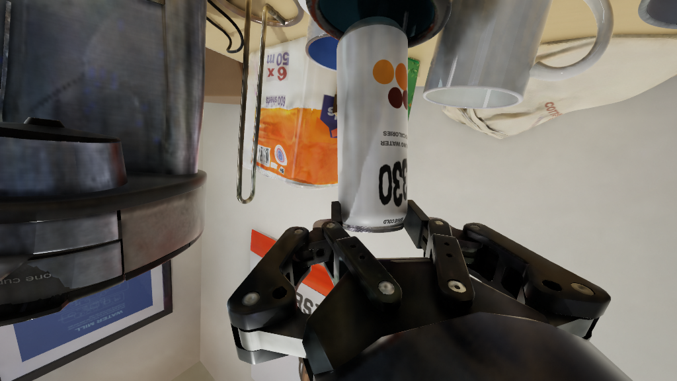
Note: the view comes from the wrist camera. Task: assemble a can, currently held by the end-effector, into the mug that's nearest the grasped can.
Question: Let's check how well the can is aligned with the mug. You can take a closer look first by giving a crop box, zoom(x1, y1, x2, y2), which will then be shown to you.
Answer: zoom(170, 0, 550, 380)
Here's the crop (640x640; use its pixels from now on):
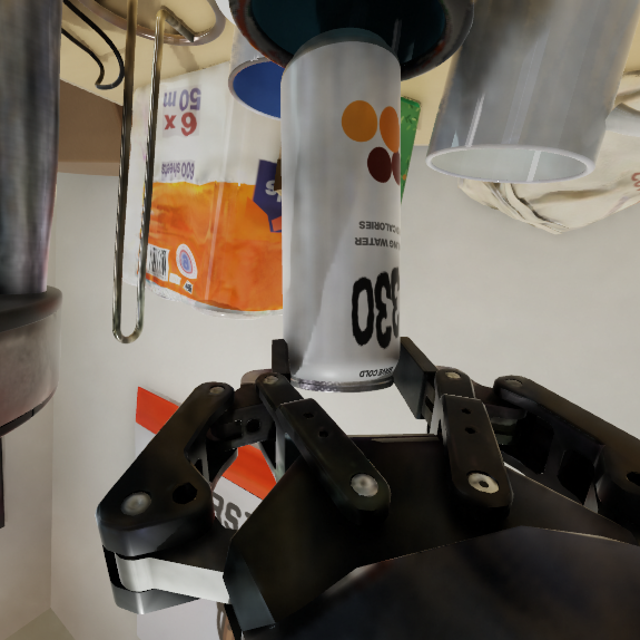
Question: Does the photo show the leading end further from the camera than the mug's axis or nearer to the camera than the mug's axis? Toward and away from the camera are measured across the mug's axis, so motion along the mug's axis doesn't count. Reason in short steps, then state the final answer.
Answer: Leading end at [338, 65], mug at [342, 33]
Gap along the axis ≈ 11.0 mm
Pushed straight in, it lands at [343, 38]
Its miss has a component of 4.6 px further from the camera
Scale that way ≈ 1.26 px/mm
Offset = 4.6 / 1.26 = 3.7 mm
=> Further
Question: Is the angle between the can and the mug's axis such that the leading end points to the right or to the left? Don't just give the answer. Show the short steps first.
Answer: Leading end at [338, 65]
50 mm back along its center line: [341, 174]
If it were straight, that would be at [320, 178]
The difference has a component of 19.3 px to the right
At about 2.09 px/mm, that's 19.3 / 2.09 = 9.2 mm
Its rear end leans asin(9.2 / 50) = 11° that way, so its leading end points to the left
=> Left
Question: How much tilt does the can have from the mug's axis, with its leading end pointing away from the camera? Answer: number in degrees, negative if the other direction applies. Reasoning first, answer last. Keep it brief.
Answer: If it were straight, the can would be seen about 67° from end-on
It's seen about 56° from end-on
Its rear end leans 67 - 56 = 11° nearer to the camera, so its leading end points further from the camera
=> 11
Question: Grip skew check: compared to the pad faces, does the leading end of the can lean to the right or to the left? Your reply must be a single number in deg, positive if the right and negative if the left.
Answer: -1
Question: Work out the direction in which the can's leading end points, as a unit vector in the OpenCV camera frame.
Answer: [-0.02, -1.00, -0.02]
